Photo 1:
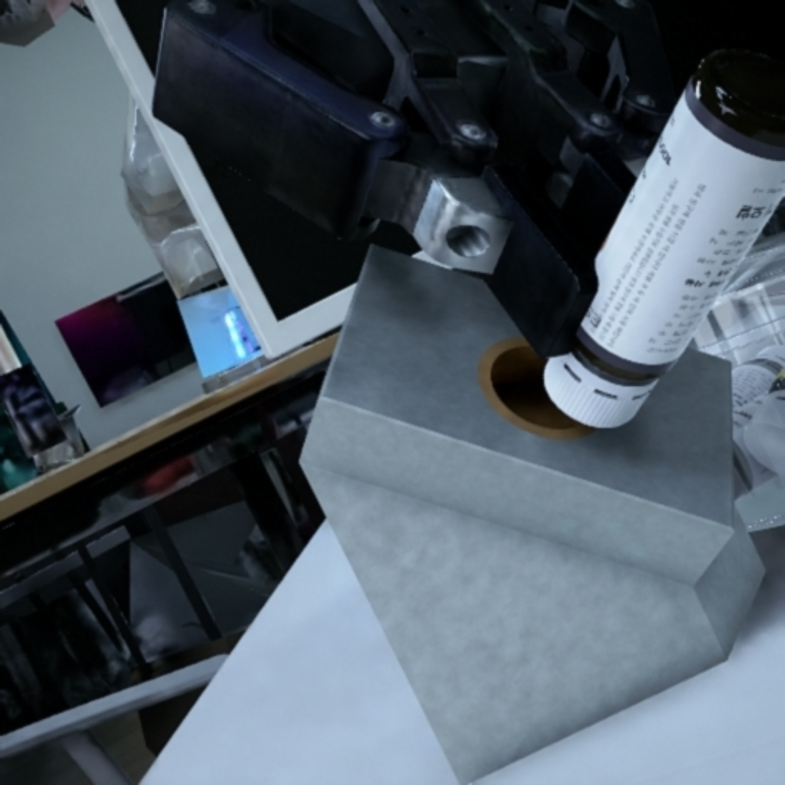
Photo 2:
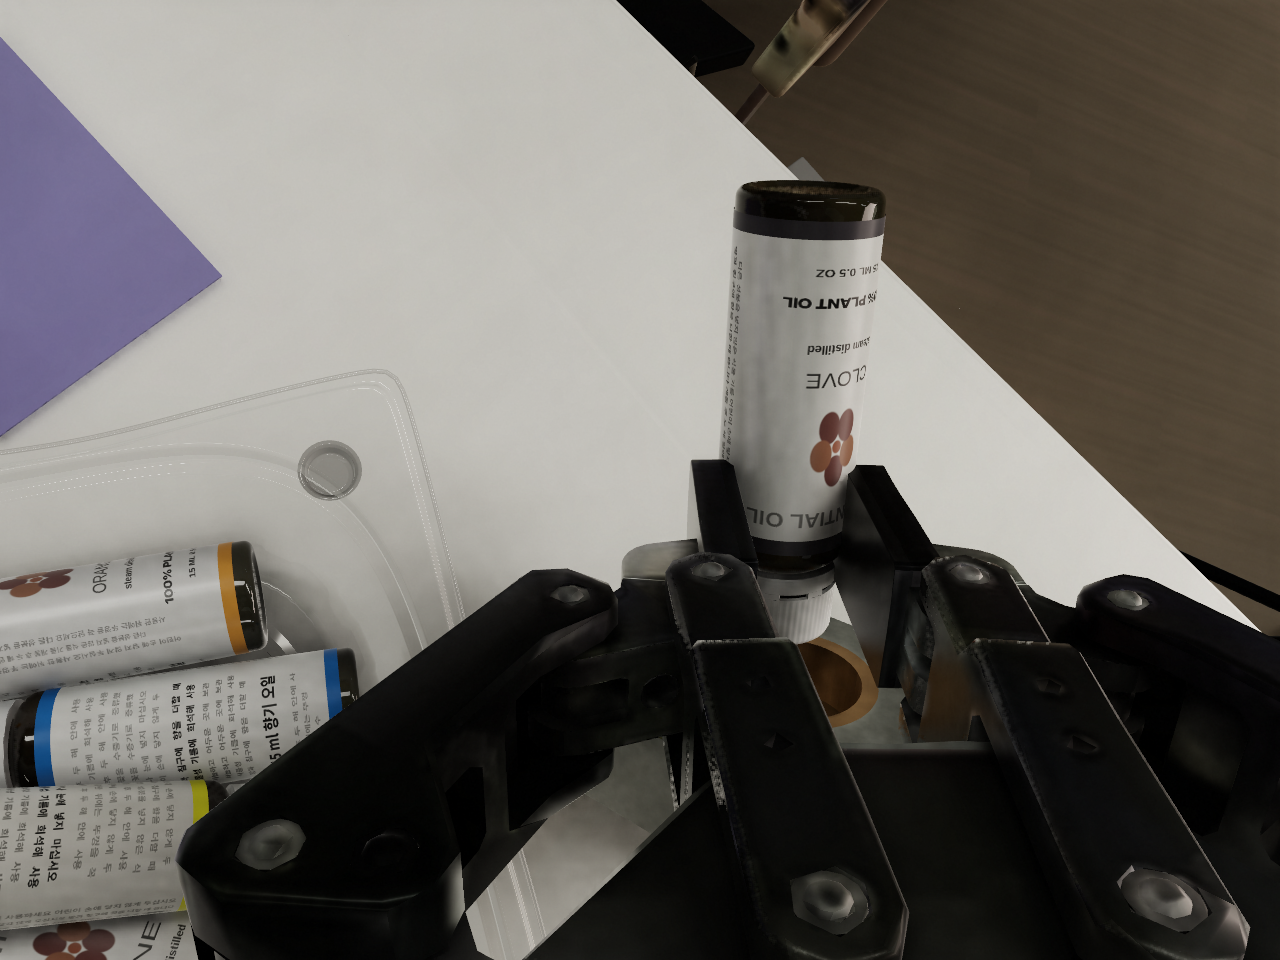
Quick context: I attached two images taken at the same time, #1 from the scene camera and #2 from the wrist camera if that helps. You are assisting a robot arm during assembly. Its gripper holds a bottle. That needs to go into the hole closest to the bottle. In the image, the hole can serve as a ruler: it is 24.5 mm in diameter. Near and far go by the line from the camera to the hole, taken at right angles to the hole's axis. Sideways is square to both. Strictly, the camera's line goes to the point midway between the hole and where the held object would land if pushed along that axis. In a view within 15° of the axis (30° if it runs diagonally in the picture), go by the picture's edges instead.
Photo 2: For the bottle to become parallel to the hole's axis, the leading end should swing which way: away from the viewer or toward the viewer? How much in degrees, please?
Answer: away, 0.3°
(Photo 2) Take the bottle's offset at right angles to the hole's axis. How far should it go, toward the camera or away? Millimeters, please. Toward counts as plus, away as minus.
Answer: +8.0 mm
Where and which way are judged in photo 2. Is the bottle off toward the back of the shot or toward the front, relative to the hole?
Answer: Toward the back
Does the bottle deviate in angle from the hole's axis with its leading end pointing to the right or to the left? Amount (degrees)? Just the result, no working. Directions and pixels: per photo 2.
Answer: right, 1.1°
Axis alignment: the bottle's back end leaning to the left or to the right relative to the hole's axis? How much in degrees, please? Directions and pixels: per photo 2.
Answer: left, 1.1°
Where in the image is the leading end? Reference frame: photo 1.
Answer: (589, 391)
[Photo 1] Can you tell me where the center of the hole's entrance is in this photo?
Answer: (543, 386)
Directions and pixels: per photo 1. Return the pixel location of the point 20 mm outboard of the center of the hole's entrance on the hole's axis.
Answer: (575, 322)
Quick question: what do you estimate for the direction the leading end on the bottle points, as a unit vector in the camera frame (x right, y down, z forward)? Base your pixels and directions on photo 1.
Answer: [-0.26, 0.66, 0.70]
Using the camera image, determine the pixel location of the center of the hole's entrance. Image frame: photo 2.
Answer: (794, 676)
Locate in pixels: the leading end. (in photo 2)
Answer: (772, 616)
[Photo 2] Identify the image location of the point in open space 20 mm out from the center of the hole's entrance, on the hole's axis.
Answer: (806, 581)
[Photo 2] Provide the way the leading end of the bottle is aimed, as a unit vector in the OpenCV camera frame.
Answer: [-0.02, 0.92, 0.39]
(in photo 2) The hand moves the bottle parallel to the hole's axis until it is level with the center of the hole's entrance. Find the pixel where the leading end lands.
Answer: (768, 648)
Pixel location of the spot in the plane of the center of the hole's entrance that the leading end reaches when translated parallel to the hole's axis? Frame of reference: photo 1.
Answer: (577, 413)
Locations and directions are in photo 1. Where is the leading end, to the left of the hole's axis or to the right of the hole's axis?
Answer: right
